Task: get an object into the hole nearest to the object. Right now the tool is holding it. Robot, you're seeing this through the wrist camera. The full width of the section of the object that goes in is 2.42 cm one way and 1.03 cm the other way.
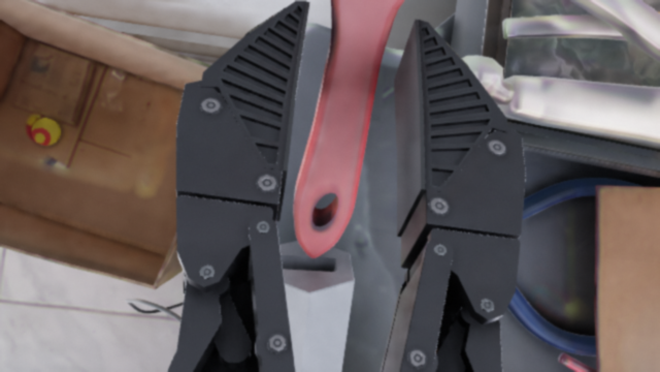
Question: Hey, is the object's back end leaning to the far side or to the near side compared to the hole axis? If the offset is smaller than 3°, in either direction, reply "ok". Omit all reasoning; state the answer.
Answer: Near side
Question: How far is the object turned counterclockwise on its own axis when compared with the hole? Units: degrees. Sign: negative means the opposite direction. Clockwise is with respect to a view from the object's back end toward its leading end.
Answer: -2.3
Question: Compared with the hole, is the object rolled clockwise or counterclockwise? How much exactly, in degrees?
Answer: Clockwise, 2.3°
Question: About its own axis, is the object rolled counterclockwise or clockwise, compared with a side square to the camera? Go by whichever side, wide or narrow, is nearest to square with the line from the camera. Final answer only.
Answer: Counterclockwise
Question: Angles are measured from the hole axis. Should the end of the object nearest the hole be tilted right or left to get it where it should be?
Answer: right
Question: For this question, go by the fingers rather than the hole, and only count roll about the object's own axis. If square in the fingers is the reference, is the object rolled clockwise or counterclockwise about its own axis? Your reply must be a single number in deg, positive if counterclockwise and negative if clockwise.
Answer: -0.1
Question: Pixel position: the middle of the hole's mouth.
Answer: x=308, y=263
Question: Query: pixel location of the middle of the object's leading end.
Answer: x=312, y=251
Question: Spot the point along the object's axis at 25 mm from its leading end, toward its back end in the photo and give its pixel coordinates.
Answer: x=321, y=210
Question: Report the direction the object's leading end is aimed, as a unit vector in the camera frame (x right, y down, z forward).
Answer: [-0.17, 0.75, 0.64]
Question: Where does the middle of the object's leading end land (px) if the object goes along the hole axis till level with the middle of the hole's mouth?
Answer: x=311, y=263
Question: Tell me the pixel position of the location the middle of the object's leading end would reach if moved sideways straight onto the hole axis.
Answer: x=309, y=251
